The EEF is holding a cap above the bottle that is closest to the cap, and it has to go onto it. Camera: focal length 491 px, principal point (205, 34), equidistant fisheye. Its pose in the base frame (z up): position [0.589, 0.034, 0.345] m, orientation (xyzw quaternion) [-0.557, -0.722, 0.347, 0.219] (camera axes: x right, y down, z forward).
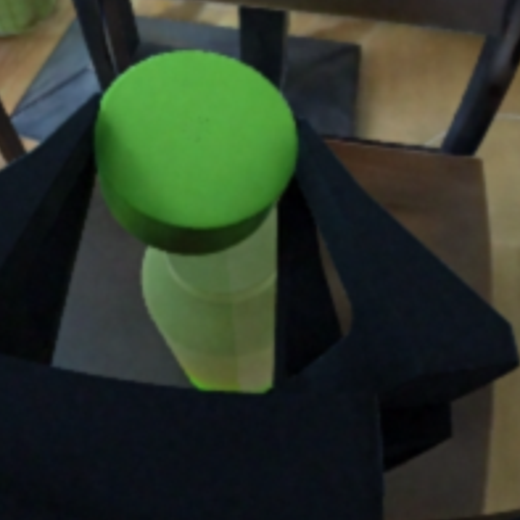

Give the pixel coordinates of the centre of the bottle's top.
(224, 235)
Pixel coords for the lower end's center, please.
(189, 170)
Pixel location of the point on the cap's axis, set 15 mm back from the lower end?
(195, 143)
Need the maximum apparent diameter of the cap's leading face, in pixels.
180
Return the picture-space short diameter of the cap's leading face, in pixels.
159
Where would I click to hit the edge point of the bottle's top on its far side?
(216, 183)
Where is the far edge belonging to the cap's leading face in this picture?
(182, 95)
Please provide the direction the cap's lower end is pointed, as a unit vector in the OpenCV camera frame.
[-0.11, 0.66, 0.75]
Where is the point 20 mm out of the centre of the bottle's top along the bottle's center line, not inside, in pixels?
(221, 208)
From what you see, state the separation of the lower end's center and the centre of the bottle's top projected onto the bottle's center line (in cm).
4.02
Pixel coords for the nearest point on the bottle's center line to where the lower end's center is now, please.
(218, 172)
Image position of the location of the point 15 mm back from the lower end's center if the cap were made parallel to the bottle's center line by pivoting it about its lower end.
(183, 137)
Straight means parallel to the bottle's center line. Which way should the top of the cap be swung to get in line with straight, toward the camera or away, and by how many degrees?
Away from the camera, 8°
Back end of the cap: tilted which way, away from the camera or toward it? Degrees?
Toward the camera, 8°
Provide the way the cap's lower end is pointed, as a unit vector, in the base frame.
[-0.06, -0.21, -0.98]
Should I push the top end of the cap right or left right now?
Left
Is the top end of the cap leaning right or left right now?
Right
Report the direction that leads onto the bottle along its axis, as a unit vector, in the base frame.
[0.00, 0.00, -1.00]
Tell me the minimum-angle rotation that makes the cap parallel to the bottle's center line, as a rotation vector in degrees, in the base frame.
[12, -4, 0]
